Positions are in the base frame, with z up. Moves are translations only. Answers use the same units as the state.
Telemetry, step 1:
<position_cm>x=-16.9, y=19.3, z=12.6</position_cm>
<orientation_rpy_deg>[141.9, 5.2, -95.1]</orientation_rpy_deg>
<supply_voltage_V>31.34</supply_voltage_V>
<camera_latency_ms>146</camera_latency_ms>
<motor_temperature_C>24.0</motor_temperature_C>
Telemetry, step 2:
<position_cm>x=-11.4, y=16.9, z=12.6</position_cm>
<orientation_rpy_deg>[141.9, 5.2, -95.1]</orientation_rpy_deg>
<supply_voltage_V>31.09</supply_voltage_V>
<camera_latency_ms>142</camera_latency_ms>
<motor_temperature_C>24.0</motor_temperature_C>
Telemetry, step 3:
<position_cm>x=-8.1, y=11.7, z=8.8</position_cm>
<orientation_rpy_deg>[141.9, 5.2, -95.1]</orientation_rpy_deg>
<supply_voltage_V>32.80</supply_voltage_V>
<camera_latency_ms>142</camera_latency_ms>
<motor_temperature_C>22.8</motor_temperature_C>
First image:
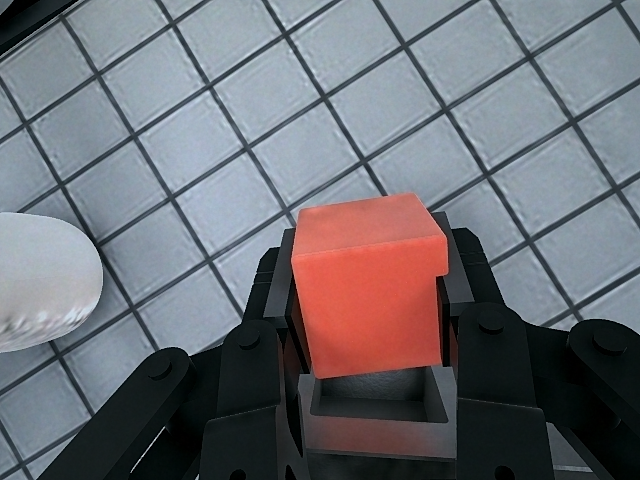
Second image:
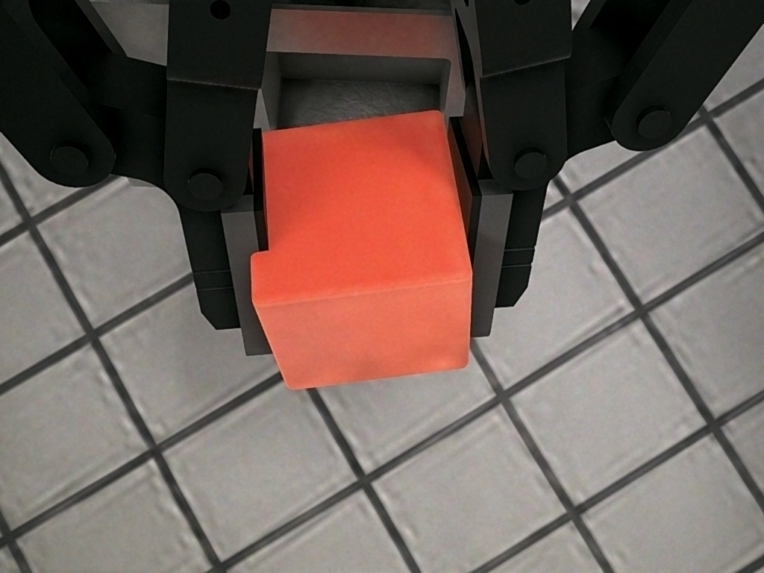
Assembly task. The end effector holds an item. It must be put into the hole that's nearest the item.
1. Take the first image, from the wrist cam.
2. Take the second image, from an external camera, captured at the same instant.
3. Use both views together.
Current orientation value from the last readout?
[141.9, 5.2, -95.1]
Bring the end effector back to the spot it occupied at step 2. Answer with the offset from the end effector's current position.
x=-3.3, y=5.2, z=3.8
